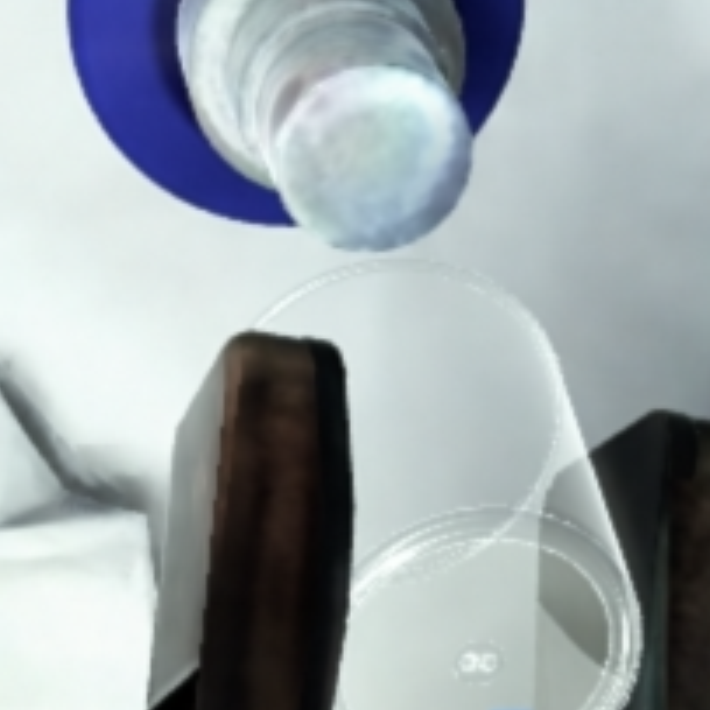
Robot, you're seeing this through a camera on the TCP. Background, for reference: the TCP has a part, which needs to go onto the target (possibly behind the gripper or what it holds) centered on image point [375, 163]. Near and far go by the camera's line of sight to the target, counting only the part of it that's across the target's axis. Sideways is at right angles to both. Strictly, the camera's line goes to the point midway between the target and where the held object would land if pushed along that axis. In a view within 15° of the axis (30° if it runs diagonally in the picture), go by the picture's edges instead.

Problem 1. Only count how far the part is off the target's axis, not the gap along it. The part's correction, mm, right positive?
7.8 mm

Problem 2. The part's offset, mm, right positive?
-7.8 mm

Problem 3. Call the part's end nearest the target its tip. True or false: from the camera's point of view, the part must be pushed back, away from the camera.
False
